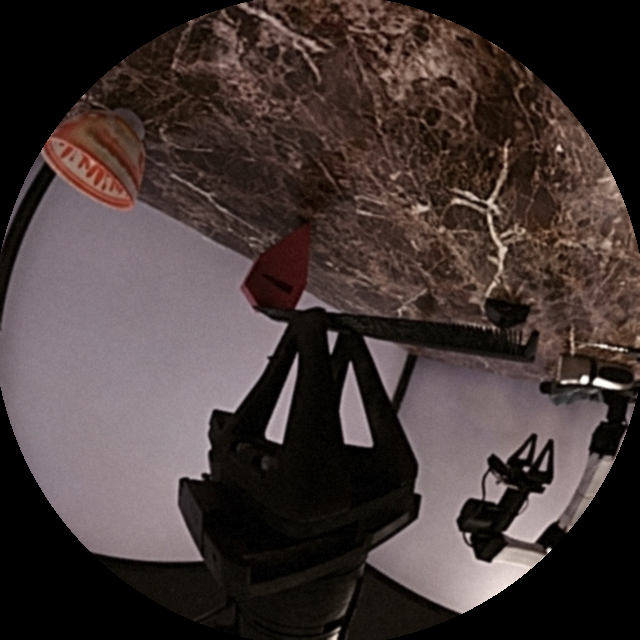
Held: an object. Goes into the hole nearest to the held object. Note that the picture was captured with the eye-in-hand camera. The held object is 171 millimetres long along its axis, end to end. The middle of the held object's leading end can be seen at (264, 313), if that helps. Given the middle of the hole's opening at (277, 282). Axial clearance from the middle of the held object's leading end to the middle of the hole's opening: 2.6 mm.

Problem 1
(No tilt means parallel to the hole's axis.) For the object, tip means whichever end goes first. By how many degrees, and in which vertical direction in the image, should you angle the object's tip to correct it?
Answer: 2° down
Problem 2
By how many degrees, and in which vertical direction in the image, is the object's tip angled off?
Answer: 2° up
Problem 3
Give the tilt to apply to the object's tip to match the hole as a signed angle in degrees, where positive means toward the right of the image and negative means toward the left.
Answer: +9°
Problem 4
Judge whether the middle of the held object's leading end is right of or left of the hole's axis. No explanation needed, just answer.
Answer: Left
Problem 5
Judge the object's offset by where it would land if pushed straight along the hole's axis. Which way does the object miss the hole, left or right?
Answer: left
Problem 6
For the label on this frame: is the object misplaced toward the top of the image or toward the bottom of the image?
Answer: Bottom
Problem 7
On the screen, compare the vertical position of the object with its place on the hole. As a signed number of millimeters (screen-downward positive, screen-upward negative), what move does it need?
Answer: -25.1 mm
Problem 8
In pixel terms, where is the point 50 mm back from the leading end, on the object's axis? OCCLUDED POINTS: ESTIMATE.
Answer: (295, 316)
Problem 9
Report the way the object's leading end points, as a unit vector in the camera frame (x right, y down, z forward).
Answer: [-0.59, -0.07, 0.80]
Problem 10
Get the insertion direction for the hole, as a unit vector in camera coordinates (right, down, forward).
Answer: [-0.45, -0.04, 0.89]
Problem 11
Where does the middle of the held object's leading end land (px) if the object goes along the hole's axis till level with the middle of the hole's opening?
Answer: (263, 313)
